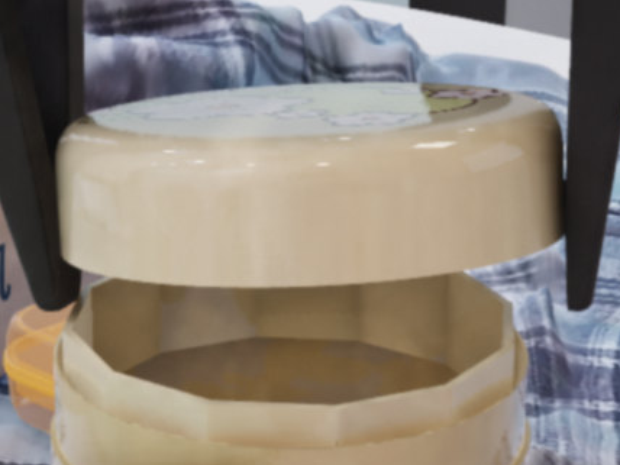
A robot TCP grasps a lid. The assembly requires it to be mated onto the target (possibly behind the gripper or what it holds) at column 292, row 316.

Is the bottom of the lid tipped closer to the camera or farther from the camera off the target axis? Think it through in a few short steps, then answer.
If it were straight, the lid would be seen about 70° from end-on
It's seen about 80° from end-on
Its rear end leans 80 - 70 = 10° farther from the camera, so its bottom points closer to the camera
Final answer: closer
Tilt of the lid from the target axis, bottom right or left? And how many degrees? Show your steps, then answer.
Bottom at (313,236)
20 mm back along its center line: (307,102)
If it were straight, that would be at (315,106)
The difference has a component of 8.0 px left
At about 6.83 px/mm, that's 8.0 / 6.83 = 1.2 mm
Its rear end leans asin(1.2 / 20) = 3° that way, so its bottom points right
Final answer: right, 3°
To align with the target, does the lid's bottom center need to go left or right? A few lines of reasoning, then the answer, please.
Bottom at (313,236), target at (292,316)
Gap along the axis ≈ 12.7 mm
Pushed straight on, it lands at (311,315)
Its miss has a component of 19.9 px right
Scale that way ≈ 6.62 px/mm
Offset = 19.9 / 6.62 = 3.0 mm
Final answer: left
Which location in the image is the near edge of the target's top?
(289,409)
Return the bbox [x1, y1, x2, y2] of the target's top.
[64, 239, 516, 409]
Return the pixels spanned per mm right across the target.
6.6
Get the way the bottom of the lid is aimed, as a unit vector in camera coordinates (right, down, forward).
[0.04, 0.98, 0.21]
